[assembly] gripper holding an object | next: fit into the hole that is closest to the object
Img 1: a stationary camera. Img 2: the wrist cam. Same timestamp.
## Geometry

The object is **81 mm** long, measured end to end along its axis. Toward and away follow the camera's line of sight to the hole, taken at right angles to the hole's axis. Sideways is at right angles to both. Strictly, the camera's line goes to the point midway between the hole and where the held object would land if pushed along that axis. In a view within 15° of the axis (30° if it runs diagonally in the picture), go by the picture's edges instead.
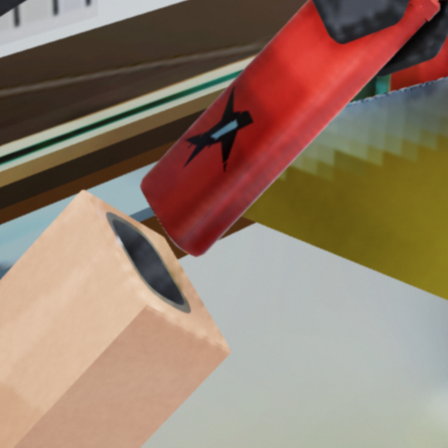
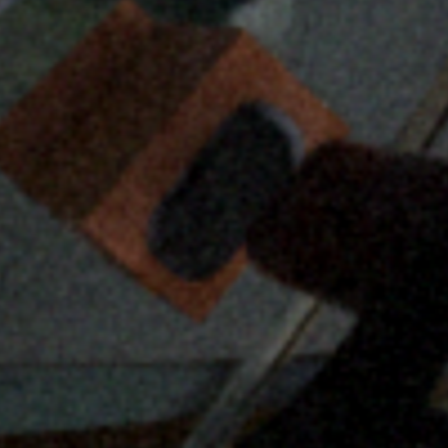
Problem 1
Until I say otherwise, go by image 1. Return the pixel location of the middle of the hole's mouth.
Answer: (147, 261)
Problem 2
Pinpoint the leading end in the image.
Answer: (166, 222)
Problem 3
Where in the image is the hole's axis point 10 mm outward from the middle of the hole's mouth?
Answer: (180, 226)
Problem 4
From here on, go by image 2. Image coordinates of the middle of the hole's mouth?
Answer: (227, 190)
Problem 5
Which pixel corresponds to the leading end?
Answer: (299, 206)
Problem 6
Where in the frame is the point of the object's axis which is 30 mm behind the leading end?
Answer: (399, 237)
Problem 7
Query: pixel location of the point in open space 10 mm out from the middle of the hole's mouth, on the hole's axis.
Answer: (252, 199)
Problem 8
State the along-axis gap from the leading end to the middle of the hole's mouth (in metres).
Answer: 0.0105 m
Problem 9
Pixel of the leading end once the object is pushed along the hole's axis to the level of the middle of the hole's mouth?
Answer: (271, 197)
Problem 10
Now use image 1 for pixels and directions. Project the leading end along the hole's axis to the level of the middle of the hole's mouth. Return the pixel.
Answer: (131, 259)
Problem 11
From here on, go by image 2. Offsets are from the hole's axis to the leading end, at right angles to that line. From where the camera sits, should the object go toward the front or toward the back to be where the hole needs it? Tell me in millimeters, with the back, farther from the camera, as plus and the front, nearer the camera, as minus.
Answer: -7.4 mm
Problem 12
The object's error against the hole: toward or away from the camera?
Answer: Away
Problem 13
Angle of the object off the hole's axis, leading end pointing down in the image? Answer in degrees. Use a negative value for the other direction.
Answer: 0
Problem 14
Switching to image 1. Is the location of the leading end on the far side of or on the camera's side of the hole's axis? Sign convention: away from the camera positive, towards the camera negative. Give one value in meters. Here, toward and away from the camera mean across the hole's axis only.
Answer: -0.0070
